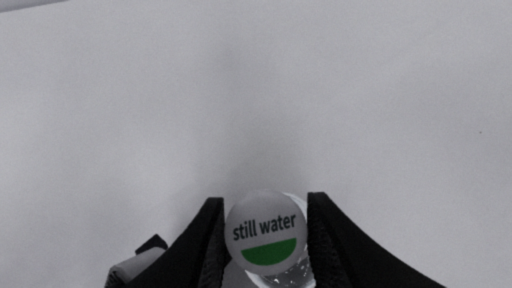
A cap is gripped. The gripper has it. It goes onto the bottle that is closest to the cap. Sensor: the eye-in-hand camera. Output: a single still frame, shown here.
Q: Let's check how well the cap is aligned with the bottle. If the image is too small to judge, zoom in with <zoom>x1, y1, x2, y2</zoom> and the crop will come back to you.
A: <zoom>200, 148, 340, 288</zoom>
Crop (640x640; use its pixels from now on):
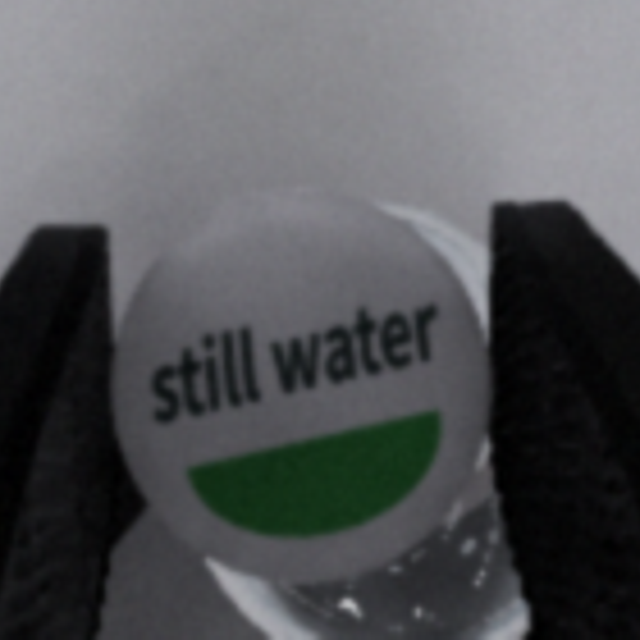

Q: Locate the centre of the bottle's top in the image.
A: (375, 333)

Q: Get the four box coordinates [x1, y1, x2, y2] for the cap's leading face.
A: [119, 188, 476, 556]

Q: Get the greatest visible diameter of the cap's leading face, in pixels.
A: 368

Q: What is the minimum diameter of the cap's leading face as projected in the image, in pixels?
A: 355

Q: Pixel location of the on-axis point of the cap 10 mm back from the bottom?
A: (301, 381)

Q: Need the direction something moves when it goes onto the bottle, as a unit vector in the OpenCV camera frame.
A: [0.10, 0.42, 0.90]

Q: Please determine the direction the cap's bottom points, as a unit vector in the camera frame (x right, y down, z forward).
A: [0.00, 0.16, 0.99]

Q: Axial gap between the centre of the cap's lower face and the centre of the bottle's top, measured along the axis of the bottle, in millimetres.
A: Unclear from nearly end-on: roughly 2 to 17 mm. A side view would help.

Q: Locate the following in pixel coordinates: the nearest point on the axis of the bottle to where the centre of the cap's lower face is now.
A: (374, 321)

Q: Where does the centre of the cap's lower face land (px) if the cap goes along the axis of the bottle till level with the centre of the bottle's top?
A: (301, 379)

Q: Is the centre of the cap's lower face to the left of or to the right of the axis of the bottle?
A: Left

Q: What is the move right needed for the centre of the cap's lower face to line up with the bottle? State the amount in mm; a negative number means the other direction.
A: 7

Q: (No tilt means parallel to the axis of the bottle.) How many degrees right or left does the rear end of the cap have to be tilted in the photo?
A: 5° left.

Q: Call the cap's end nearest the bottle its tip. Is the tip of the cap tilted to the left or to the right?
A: The tip is tilted to the left.

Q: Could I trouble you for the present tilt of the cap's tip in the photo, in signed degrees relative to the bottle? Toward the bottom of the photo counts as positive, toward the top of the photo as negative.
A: -16°

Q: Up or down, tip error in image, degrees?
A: Up 16°

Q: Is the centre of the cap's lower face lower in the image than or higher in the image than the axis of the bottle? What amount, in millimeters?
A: 4 mm lower

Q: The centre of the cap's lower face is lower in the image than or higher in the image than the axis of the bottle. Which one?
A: Lower
